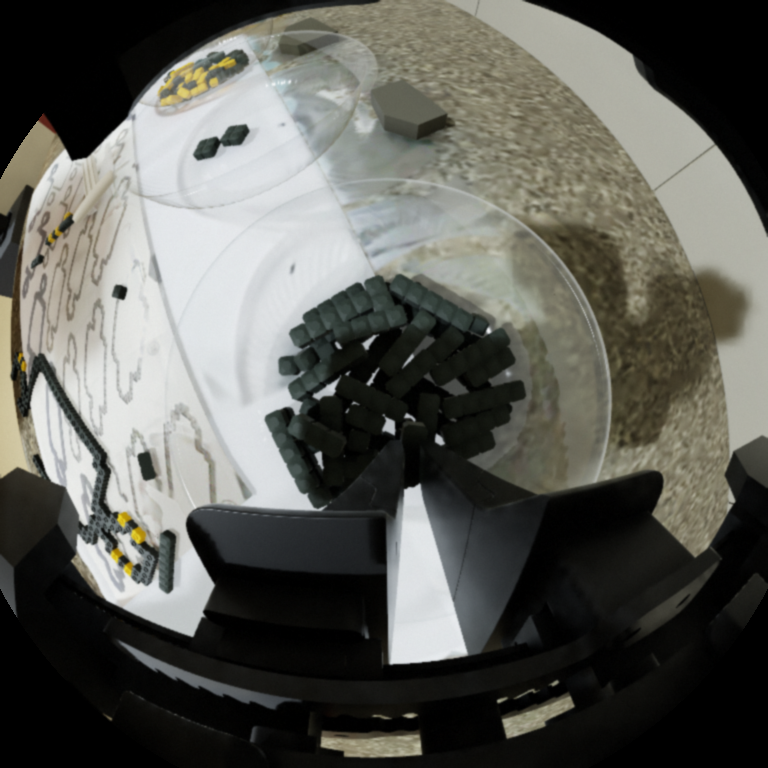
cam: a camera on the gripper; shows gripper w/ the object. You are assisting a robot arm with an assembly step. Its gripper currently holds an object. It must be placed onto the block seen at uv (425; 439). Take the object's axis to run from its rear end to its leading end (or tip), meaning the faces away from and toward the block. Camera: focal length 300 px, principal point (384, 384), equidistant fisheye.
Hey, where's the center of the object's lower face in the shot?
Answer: (409, 451)
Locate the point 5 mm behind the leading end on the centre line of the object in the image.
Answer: (410, 455)
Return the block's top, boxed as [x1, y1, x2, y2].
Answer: [408, 392, 441, 484]
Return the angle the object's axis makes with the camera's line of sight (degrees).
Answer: 19°
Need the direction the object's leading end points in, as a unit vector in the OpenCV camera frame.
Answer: [-0.03, -0.09, 1.00]
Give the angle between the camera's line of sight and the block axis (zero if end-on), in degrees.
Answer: 12°
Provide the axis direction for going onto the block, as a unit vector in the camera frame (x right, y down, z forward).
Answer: [0.00, 0.02, 1.00]
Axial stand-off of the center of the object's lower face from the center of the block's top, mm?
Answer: Can't tell exactly when looking along the axis: roughly 3 to 16 mm. A look from the side would help.
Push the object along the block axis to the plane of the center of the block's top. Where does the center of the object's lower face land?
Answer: (407, 446)
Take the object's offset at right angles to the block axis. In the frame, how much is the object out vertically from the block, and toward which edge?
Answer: 2.4 mm, toward the bottom edge
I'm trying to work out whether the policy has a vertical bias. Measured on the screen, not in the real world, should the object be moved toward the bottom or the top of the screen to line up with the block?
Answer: Top
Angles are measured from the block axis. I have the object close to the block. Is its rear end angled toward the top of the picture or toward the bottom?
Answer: Bottom
